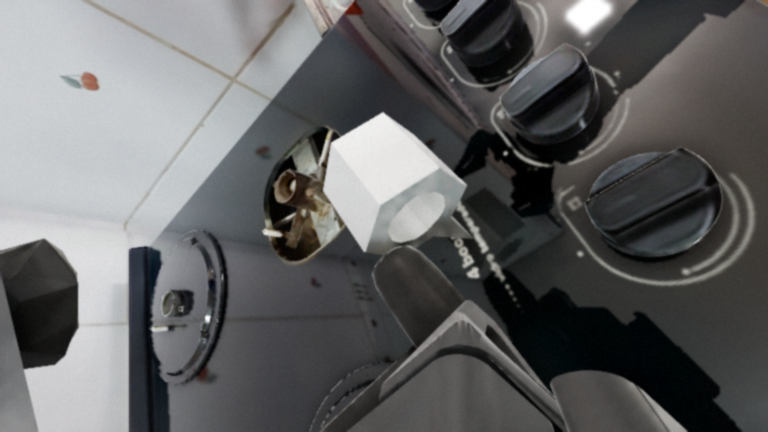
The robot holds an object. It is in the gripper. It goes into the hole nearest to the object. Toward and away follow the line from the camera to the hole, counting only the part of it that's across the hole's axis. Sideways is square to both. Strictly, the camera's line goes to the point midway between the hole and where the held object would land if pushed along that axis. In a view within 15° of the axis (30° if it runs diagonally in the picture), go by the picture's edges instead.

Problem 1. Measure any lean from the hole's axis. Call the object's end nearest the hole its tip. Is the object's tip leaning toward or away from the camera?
It's leaning toward the camera.
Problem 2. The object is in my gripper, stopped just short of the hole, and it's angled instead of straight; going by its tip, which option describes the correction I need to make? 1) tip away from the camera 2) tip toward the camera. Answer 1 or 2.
1
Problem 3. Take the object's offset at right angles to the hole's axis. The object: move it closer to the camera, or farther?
Closer
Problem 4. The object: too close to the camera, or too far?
Too far
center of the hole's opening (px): (417, 218)
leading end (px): (388, 256)
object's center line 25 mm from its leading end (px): (425, 303)
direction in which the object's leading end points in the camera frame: [-0.59, -0.71, 0.38]
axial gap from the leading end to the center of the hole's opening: 0.004 m
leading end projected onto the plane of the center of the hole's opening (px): (384, 250)
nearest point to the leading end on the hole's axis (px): (422, 224)
